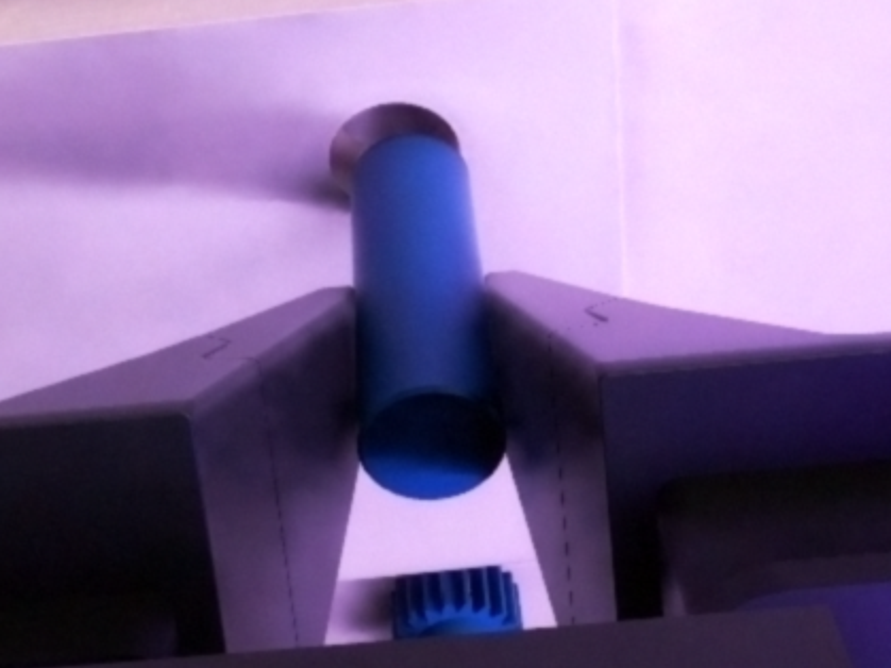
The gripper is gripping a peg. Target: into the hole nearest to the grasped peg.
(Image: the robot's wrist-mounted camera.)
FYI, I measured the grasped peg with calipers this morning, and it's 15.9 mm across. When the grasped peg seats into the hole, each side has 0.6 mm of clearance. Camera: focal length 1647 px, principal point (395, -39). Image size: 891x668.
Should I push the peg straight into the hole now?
Not yet. Tilt the peg's tail end 4° further from the camera, pivoting on its leading end. Move the peg 1.8 mm to the left and 2.8 mm nearer to the camera. Then slide it straight in.
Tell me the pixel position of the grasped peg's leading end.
(410, 181)
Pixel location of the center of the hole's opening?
(394, 157)
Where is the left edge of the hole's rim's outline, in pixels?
(329, 161)
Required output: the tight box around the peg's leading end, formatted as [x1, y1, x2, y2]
[350, 131, 469, 230]
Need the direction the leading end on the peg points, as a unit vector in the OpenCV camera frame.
[-0.04, -0.45, 0.89]
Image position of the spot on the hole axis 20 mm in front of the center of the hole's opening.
(401, 256)
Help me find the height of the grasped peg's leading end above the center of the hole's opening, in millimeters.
1.8
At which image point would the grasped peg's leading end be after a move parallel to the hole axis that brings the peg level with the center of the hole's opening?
(409, 173)
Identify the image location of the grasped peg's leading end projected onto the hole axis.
(395, 165)
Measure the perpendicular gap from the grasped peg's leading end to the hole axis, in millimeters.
3.4
